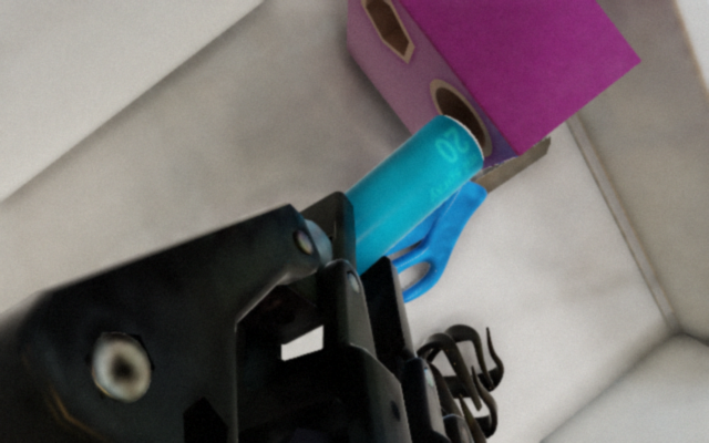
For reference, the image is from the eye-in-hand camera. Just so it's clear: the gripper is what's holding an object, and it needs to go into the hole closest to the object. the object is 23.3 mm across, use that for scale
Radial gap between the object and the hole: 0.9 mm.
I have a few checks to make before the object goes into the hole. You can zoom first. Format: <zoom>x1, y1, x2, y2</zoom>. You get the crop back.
<zoom>370, 40, 590, 260</zoom>
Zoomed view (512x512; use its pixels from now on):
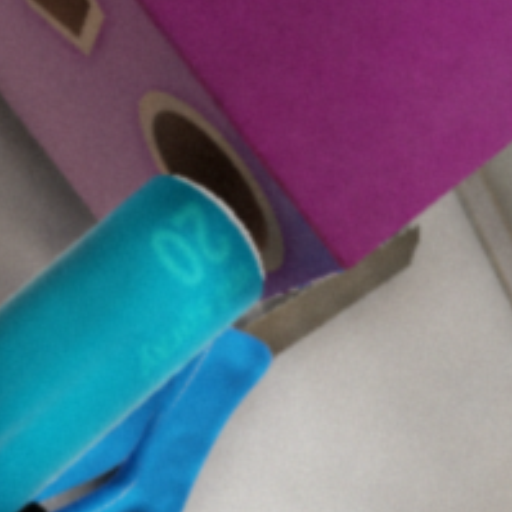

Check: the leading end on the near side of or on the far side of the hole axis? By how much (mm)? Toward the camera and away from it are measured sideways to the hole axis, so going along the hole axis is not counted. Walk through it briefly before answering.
Leading end at [212, 232], hole at [208, 184]
Gap along the axis ≈ 3.8 mm
Pushed straight in, it lands at [232, 216]
Its miss has a component of 0.8 px to the far side
Scale that way ≈ 2.34 px/mm
Offset = 0.8 / 2.34 = 0.3 mm
=> far side, 0.3 mm

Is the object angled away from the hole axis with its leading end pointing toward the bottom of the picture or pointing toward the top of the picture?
up

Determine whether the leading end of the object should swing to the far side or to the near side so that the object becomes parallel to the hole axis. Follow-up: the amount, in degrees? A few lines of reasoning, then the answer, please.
If it were straight, the object would be seen about 73° from end-on
It's seen about 66° from end-on
Its back end leans 73 - 66 = 7° to the near side, so its leading end points to the far side
=> near side, 7 degrees
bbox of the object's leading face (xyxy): [158, 170, 269, 292]
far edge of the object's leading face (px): [187, 250]
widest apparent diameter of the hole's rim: 175 px
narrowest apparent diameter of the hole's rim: 59 px
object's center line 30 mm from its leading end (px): [57, 365]
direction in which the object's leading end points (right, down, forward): [0.75, -0.64, 0.13]
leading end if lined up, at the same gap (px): [188, 200]
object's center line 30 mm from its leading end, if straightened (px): [48, 360]
